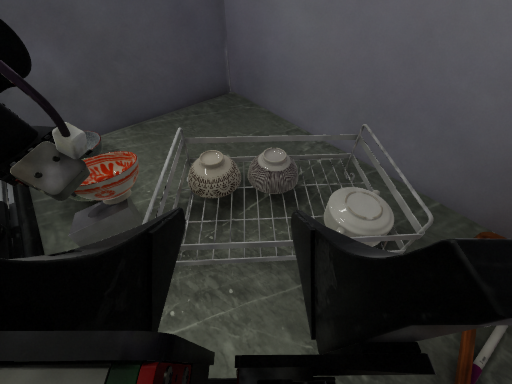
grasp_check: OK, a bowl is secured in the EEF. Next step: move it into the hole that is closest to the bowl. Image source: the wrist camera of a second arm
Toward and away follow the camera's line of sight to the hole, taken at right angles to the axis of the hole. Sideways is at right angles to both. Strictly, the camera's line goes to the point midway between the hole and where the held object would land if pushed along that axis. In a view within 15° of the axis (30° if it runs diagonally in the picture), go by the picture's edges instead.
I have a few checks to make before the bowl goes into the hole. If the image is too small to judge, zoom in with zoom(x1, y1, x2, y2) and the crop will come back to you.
zoom(70, 150, 170, 250)
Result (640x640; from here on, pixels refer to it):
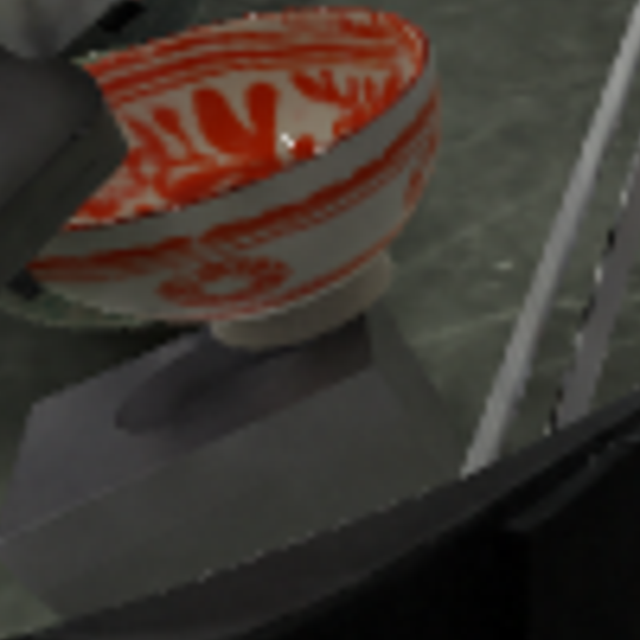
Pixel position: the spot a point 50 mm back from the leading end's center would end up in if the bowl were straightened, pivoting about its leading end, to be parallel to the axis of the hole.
x=201, y=147
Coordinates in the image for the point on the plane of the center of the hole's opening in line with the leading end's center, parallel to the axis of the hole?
x=319, y=317
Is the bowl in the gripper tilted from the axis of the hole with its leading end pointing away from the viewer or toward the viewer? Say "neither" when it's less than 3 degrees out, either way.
away
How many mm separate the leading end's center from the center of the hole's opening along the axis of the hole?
6.8 mm
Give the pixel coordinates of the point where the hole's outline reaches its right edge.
x=315, y=319
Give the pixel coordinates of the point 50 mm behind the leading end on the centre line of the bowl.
x=220, y=150
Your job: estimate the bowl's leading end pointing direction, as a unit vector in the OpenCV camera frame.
[0.08, 0.80, 0.59]
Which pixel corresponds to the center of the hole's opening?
x=218, y=370
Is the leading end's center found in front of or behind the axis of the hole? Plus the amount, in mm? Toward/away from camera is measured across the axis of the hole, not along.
Unclear from this view: probably between 13.0 mm in front and 9.0 mm behind. A closer look or another angle would help.
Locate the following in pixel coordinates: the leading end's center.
x=306, y=298
